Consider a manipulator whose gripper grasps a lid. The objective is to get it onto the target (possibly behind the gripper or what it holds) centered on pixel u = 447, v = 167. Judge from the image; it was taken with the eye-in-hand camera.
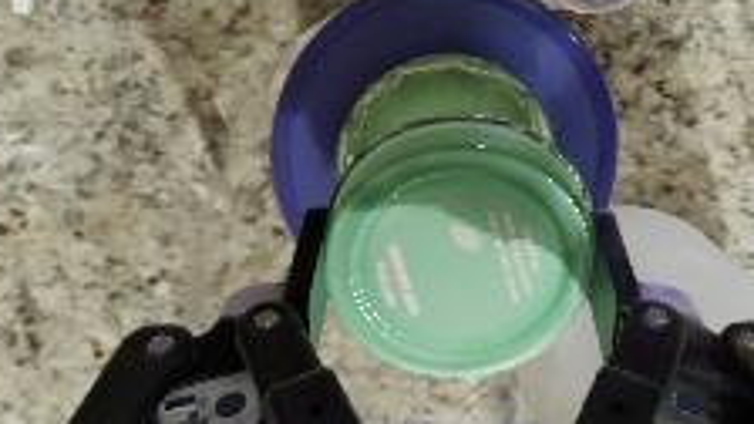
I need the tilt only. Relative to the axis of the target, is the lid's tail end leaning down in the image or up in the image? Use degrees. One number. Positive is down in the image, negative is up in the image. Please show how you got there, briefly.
Leading end at [460, 233]
10 mm back along its center line: [460, 257]
If it were straight, that would be at [461, 245]
The difference has a component of 11.9 px down in the image
At about 3.93 px/mm, that's 11.9 / 3.93 = 3.0 mm
Its tail end leans asin(3.0 / 10) = 17° that way, so its leading end points up in the image
=> 17
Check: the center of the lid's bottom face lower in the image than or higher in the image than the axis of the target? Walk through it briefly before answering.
Leading end at [460, 233], target at [447, 167]
Gap along the axis ≈ 25.8 mm
Pushed straight on, it lands at [456, 206]
Its miss has a component of 39.8 px down in the image
Scale that way ≈ 3.3 px/mm
Offset = 39.8 / 3.3 = 12.1 mm
=> lower
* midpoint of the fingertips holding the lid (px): [459, 223]
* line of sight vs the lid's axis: 35°
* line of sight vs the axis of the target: 13°
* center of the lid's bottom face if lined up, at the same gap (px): [449, 188]
